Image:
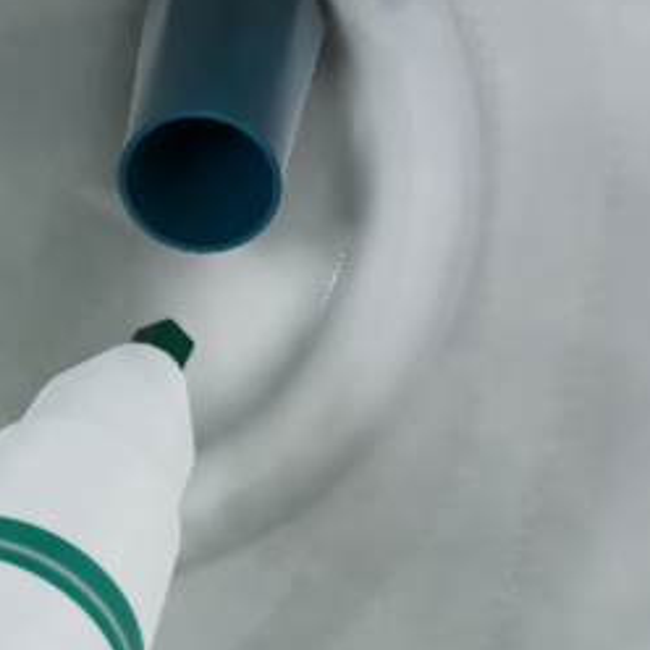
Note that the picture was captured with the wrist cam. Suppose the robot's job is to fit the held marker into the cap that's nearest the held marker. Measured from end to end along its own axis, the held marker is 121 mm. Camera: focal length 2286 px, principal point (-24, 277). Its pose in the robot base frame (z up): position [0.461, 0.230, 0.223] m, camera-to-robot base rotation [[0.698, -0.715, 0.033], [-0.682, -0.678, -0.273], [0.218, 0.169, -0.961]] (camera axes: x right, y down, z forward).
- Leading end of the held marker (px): (162, 334)
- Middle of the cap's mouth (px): (199, 183)
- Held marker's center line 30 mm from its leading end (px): (38, 564)
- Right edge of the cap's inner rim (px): (272, 198)
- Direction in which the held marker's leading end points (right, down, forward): [0.34, -0.48, 0.81]
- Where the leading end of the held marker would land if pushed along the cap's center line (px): (202, 152)
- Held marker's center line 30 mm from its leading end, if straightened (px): (106, 585)
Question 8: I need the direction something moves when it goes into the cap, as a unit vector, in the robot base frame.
[0.53, 0.00, -0.85]
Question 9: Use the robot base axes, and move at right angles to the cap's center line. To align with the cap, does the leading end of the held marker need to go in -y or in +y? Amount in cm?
-y, 0.21 cm
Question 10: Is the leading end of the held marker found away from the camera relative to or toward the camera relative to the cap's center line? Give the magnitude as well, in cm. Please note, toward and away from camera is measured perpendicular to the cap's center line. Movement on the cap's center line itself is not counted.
Toward, 0.31 cm
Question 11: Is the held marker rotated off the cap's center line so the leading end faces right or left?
Right
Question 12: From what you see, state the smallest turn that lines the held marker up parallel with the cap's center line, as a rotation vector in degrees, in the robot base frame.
[6, 5, 4]
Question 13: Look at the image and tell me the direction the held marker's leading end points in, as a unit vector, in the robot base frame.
[0.61, -0.12, -0.79]
